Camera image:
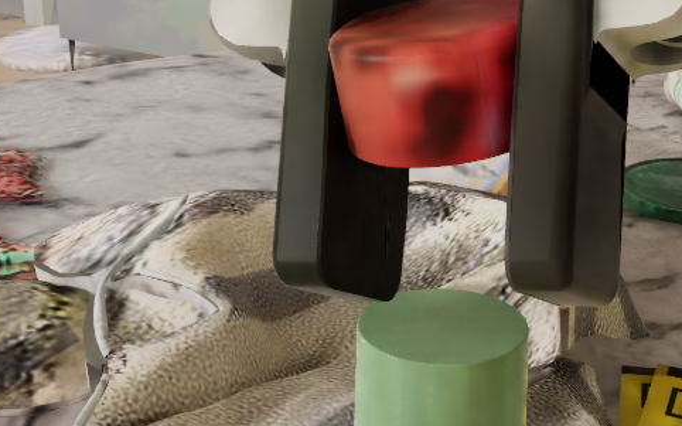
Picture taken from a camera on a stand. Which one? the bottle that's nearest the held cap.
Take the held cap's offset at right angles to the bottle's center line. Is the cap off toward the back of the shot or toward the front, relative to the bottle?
Toward the front
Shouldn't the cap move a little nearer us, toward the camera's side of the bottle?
No
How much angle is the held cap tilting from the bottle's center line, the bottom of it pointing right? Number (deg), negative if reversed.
9.3
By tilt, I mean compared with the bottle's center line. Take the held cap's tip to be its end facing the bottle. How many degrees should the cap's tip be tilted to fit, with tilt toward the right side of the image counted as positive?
-9.3°
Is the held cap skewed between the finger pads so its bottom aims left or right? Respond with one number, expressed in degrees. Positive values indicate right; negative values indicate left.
-1.0
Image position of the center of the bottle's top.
(443, 323)
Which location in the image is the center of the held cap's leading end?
(451, 131)
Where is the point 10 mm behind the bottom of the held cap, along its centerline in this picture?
(440, 47)
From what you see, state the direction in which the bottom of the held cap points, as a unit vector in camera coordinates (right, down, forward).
[0.13, 0.91, 0.40]
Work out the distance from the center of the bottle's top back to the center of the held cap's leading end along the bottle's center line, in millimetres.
26.8 mm
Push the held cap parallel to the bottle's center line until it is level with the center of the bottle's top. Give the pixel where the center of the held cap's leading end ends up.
(445, 338)
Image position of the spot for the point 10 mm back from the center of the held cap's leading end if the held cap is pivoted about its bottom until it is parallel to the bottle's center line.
(454, 46)
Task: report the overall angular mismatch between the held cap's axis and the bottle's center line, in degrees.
9.3°
